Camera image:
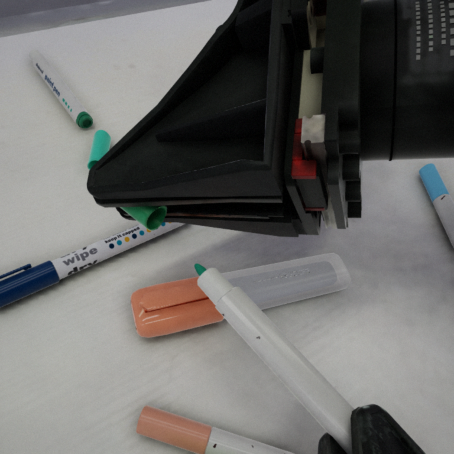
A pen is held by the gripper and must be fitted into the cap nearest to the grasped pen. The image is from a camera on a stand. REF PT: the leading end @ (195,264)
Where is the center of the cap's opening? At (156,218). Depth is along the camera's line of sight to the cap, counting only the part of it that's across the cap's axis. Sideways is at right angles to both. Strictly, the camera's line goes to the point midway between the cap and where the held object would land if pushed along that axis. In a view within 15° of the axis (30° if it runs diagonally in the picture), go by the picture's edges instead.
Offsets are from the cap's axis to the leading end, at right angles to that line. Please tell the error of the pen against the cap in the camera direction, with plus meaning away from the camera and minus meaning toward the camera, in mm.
+6.0 mm
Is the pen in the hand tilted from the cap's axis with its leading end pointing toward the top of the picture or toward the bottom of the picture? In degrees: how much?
Up, 9°
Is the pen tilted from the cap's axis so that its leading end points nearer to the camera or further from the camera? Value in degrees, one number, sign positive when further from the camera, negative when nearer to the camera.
-5
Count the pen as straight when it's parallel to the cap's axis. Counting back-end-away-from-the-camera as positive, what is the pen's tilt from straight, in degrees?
5 degrees
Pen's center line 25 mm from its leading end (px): (238,311)
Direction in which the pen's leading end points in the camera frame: [-0.66, -0.66, 0.35]
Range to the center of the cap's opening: 17.9 cm
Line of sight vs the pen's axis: 70°
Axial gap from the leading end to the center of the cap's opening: 2.29 cm
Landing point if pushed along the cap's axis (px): (155,232)
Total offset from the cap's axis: 0.76 cm
